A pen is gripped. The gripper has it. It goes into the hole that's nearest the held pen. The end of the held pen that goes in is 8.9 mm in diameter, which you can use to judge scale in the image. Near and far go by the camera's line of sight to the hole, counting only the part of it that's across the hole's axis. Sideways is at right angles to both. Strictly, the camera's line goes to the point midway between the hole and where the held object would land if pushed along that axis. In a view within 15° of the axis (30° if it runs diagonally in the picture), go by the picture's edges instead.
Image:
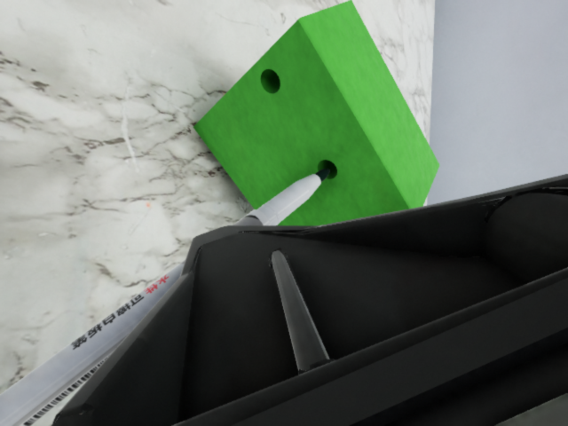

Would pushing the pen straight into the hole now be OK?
No. Swing the pen's back end 9° right and 9° closer to the camera, pivoting on its leading end. Move the pen 0.0006 m left and 0.0040 m farther from the camera. Then push it straight in.
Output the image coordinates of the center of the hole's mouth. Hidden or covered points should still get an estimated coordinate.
x=327, y=169
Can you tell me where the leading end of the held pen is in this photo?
x=328, y=169
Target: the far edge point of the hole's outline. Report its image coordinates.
x=321, y=175
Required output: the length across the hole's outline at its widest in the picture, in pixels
22
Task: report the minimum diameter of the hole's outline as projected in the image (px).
17
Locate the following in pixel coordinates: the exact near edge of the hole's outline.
x=333, y=163
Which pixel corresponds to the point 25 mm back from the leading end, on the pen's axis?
x=289, y=199
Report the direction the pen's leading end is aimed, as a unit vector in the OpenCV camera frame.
[0.68, -0.54, 0.50]
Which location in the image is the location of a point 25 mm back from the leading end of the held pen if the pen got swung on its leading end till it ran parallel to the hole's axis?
x=300, y=201
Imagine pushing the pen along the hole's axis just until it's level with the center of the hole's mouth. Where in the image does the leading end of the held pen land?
x=332, y=165
